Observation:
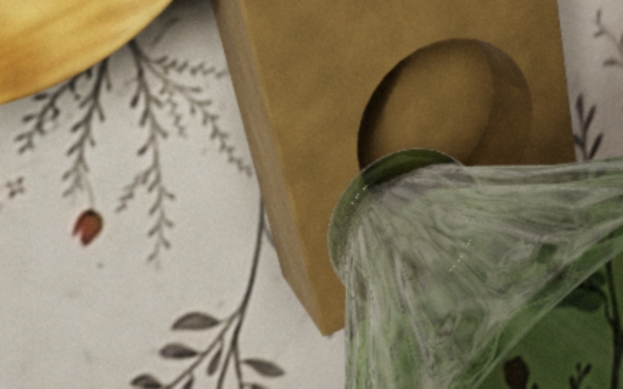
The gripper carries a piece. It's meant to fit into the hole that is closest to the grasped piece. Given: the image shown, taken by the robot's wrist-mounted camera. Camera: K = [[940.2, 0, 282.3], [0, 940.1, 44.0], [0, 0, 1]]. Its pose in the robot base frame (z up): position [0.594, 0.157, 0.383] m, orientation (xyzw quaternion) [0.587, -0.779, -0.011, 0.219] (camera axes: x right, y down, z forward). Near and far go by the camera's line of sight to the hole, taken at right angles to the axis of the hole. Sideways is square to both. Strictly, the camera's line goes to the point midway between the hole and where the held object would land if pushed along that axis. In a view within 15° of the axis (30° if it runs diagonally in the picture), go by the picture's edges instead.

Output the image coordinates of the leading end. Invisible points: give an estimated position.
x=403, y=224
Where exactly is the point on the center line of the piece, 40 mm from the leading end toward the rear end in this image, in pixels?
x=530, y=351
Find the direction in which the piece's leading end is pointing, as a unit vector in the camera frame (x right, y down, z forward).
[-0.33, -0.27, 0.91]
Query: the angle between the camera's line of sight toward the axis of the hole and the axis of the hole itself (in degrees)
36 degrees
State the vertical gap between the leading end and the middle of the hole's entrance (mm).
5.3 mm
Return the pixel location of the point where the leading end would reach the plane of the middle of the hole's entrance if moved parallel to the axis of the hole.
x=390, y=211
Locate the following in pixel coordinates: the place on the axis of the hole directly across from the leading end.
x=462, y=143
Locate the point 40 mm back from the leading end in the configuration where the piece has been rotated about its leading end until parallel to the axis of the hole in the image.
x=531, y=353
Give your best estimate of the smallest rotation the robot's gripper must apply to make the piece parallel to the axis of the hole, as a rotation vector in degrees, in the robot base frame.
[0, 0, 0]
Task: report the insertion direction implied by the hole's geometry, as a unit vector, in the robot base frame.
[0.00, 0.00, -1.00]
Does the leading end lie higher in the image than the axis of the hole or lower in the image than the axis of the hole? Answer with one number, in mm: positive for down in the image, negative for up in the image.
17.7
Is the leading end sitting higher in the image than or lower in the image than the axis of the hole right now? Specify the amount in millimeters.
lower, 17.7 mm
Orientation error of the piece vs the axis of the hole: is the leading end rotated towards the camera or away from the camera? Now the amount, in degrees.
0 degrees
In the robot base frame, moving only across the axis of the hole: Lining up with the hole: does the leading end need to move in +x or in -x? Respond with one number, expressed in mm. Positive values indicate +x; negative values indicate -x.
11.3
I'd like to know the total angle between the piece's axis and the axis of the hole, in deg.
0 degrees
